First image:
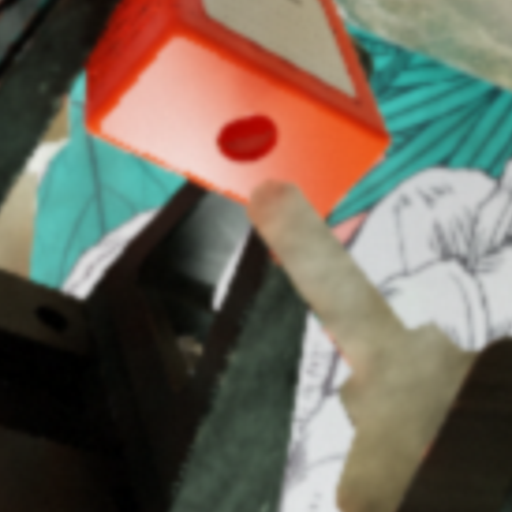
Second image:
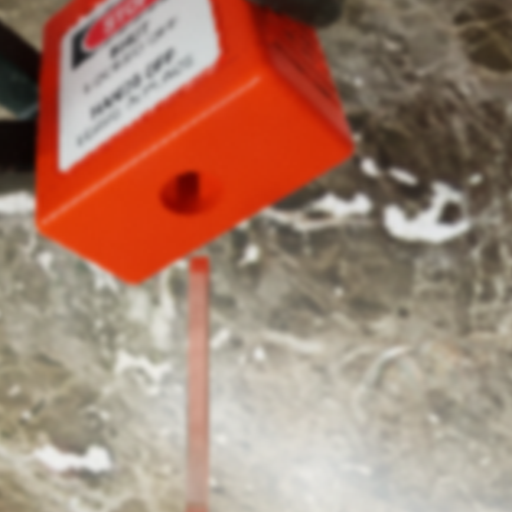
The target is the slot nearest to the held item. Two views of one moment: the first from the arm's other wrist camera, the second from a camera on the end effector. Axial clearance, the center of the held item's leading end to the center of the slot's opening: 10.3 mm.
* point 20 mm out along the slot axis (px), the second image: [210, 326]
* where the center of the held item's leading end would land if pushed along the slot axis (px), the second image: [190, 196]
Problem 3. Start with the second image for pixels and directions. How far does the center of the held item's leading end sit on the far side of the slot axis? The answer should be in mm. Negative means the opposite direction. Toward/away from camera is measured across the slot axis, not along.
0.4
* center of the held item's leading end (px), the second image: [199, 259]
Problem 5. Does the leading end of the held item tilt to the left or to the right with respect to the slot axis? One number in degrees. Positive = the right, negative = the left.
8
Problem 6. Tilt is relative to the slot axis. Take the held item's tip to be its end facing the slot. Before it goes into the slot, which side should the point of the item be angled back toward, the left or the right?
It should be angled back toward the left.
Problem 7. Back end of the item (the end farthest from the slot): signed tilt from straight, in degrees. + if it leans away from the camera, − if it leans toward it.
17°
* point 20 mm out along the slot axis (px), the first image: [270, 242]
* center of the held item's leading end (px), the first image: [261, 188]
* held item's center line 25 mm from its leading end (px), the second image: [197, 470]
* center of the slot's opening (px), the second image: [192, 194]
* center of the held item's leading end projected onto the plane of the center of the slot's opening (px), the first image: [251, 138]
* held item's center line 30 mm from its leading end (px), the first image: [388, 362]
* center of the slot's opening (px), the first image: [247, 138]
